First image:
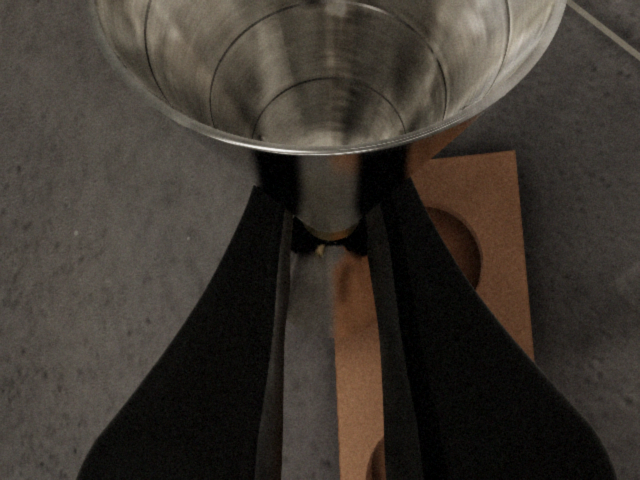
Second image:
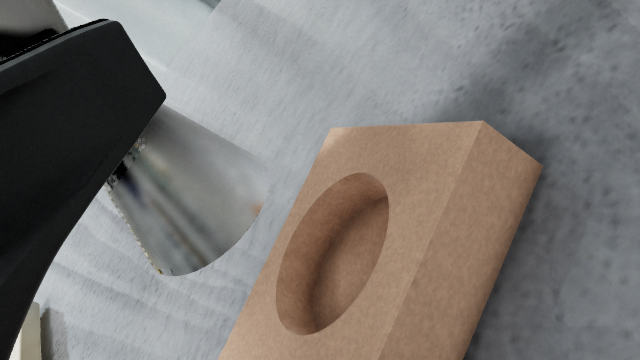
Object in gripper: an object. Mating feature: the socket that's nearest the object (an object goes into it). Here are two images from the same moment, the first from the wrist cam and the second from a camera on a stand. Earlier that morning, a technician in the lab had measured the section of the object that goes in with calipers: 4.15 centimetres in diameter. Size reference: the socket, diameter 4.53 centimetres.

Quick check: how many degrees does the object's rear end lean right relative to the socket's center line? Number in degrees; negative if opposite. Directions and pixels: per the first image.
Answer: 13
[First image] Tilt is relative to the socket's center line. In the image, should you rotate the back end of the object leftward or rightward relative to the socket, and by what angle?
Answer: Leftward, 13°
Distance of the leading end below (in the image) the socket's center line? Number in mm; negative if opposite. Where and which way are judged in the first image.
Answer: 5
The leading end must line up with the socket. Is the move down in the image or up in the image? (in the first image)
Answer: up
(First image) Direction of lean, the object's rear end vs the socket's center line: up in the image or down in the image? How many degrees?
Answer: up, 14°
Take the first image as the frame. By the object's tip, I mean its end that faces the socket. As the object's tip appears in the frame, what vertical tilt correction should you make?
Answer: Tip tilted up
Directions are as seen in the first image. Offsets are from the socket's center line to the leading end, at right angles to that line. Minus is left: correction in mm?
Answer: 25 mm
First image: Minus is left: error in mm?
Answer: -25 mm
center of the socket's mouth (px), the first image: x=417, y=261
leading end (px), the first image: x=332, y=273
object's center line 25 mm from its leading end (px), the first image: x=331, y=247
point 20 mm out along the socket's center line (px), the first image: x=413, y=257
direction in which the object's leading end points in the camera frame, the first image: [0.03, 0.35, 0.94]
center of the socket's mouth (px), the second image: x=327, y=250
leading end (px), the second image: x=207, y=212
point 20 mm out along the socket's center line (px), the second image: x=264, y=216
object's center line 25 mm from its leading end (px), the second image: x=145, y=153
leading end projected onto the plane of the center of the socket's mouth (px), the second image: x=280, y=249
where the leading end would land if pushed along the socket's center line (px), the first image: x=348, y=276
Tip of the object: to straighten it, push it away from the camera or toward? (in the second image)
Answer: Toward
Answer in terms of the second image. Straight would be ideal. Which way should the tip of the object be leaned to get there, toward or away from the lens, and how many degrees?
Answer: Toward the lens, 13°
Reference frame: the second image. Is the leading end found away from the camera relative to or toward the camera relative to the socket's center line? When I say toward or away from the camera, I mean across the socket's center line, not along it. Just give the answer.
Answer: away
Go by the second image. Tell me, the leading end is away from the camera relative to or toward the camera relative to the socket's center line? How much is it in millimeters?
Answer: away, 25 mm
